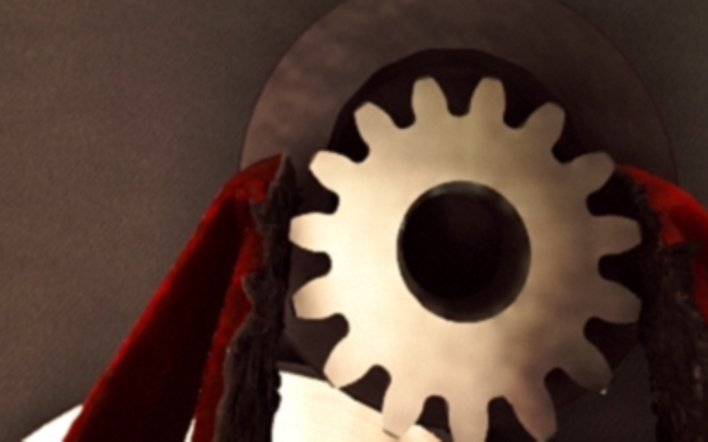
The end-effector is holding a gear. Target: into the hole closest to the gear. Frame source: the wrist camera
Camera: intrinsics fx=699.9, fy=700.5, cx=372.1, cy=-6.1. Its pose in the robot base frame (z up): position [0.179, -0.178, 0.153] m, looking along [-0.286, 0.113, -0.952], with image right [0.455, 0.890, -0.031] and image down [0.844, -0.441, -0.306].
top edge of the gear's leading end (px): (446,105)
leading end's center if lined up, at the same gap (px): (457,177)
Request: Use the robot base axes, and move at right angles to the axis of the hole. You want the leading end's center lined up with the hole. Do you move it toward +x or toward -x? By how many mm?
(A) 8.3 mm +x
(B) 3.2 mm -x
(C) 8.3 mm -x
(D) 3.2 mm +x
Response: C
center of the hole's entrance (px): (455,178)
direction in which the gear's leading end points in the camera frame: [0.05, 0.32, 0.95]
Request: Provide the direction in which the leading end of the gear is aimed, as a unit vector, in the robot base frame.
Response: [0.02, 0.01, -1.00]
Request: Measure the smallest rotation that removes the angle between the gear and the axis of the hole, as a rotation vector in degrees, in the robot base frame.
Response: [-1, 1, 0]
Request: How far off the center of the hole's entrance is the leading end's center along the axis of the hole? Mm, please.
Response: Unclear when looking along the axis: probably 0 to 10 mm. A side view would settle it.
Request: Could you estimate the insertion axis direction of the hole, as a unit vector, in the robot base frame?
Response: [0.00, 0.00, -1.00]
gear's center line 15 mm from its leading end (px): (457,247)
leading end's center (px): (450,244)
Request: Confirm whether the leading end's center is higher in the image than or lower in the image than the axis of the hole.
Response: lower
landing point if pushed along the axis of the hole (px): (449,244)
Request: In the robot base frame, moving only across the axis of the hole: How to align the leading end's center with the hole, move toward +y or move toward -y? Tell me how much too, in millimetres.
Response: 5.8 mm +y
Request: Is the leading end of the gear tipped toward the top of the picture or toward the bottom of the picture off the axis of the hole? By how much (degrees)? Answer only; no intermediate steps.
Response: 1° down
